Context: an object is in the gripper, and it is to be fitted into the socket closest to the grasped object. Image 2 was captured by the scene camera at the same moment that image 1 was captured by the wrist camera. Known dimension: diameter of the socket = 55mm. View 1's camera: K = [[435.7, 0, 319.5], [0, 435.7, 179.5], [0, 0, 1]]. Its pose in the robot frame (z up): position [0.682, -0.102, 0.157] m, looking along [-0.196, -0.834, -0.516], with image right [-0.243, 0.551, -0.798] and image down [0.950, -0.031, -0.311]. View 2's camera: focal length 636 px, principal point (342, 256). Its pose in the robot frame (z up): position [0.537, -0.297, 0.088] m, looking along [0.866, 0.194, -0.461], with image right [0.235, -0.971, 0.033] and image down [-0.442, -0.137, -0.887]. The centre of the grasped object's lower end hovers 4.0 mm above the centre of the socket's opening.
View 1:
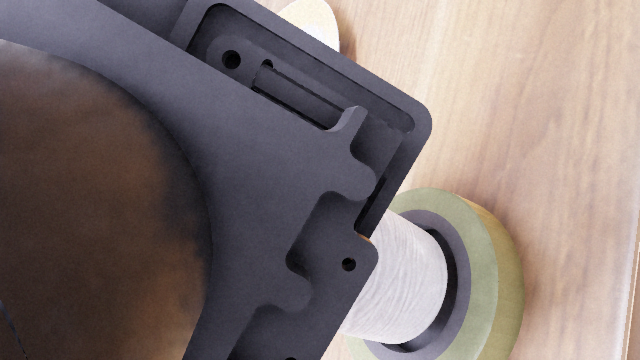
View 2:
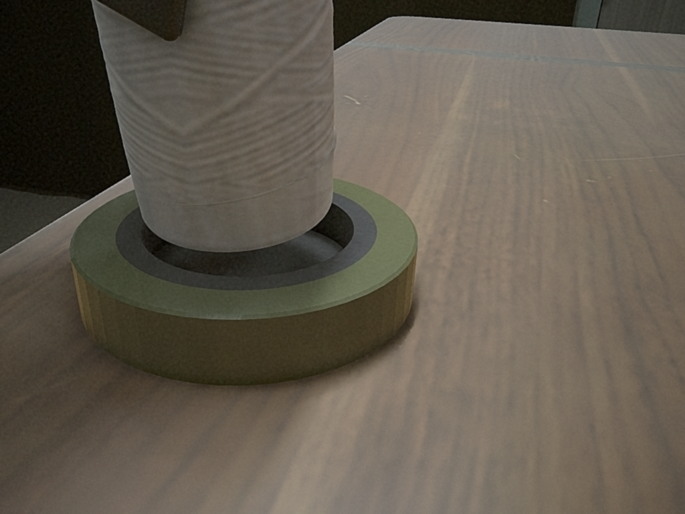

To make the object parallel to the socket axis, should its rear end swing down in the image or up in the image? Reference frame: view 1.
Down
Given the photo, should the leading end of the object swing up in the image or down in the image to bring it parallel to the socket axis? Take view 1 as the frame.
Up
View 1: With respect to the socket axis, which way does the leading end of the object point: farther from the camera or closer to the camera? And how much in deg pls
2 degrees farther
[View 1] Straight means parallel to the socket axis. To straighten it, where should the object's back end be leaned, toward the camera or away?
It should be leaned away from the camera.
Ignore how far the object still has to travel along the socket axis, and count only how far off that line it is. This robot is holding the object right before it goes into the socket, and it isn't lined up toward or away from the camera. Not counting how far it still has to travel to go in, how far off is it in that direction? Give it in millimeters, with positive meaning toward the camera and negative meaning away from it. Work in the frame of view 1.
+2.7 mm
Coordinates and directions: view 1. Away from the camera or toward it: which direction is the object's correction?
Away from the camera.
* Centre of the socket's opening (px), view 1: (404, 284)
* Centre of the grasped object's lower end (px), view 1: (402, 284)
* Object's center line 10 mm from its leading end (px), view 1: (385, 278)
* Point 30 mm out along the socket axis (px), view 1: (351, 270)
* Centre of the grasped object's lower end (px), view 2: (239, 209)
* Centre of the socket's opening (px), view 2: (249, 225)
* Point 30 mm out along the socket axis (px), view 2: (245, 112)
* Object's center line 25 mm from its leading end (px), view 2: (229, 117)
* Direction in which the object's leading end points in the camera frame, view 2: [0.02, 0.85, 0.52]
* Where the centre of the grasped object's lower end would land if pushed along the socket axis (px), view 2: (240, 223)
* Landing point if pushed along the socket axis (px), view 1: (408, 286)
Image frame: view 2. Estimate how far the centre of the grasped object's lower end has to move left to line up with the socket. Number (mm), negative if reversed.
-2.4
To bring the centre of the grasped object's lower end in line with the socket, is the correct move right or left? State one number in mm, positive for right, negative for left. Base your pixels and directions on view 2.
2.4
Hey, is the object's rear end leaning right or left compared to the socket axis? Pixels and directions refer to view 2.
Left
